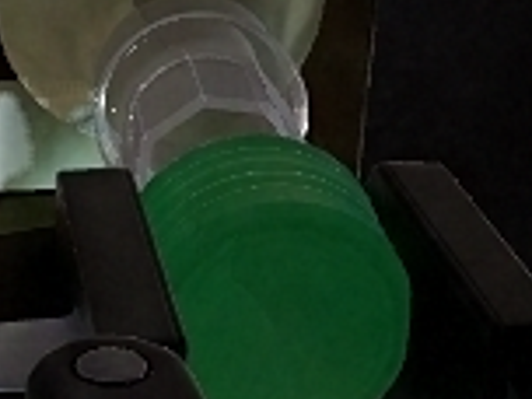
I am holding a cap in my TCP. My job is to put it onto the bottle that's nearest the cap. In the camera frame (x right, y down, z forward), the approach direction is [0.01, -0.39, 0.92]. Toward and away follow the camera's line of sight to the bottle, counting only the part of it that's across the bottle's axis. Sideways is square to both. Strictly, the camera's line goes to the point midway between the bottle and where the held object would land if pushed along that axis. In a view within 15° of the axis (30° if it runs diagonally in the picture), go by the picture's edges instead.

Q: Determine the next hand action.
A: Move the cap 2.2 mm farther from the camera. Then guide it straight on.
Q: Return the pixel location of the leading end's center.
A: (243, 246)
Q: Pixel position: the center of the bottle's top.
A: (220, 178)
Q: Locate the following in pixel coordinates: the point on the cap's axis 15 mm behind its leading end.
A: (272, 319)
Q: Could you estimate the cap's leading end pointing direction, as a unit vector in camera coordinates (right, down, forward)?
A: [-0.01, -0.38, 0.92]
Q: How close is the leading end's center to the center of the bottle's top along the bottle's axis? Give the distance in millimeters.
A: 20.9 mm
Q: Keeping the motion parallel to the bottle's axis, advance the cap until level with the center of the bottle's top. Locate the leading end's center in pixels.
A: (215, 161)
